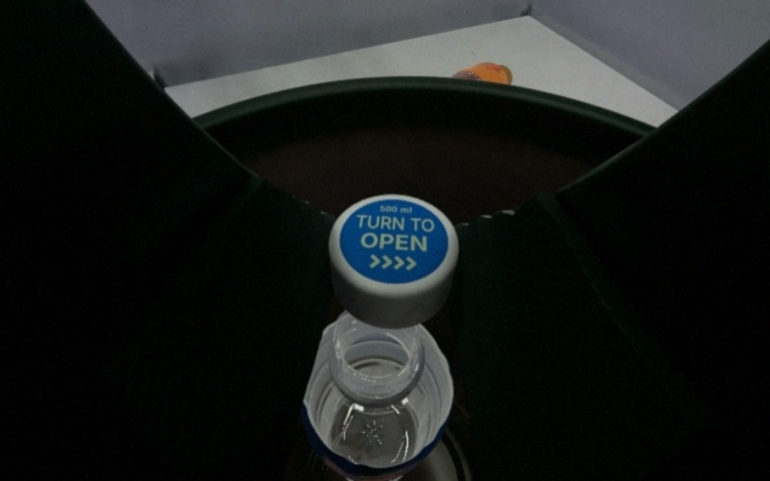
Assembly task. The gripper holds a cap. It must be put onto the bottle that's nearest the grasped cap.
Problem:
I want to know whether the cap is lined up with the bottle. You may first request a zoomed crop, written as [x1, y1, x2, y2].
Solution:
[290, 240, 530, 480]
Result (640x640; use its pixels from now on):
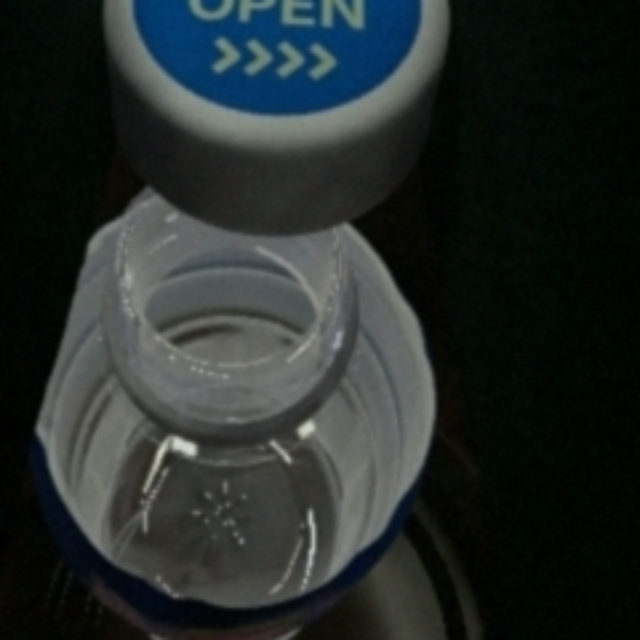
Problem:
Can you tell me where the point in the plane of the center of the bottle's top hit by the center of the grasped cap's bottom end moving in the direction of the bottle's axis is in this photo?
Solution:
x=265, y=169
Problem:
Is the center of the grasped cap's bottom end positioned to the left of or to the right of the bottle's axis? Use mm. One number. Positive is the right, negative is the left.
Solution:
3.1
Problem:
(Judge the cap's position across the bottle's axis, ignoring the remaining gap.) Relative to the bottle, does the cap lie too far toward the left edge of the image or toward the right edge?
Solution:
It lies too far toward the right edge.
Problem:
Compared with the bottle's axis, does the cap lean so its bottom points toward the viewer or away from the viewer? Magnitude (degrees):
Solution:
Toward, 3°
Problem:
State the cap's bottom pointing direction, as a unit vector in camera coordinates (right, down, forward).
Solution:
[-0.02, 0.63, 0.78]
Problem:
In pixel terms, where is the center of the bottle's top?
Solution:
x=232, y=256
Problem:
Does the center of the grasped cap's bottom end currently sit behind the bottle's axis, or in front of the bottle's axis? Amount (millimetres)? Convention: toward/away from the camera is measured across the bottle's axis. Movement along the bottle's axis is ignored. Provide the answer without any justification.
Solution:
Behind, 10.2 mm
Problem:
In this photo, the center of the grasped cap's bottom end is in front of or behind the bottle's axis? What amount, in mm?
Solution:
Behind, 10.2 mm
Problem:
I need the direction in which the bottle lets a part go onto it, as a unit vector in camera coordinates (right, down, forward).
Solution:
[-0.03, 0.59, 0.81]
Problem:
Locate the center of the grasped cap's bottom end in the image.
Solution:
x=271, y=89
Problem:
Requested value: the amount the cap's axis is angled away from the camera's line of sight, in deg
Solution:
34°
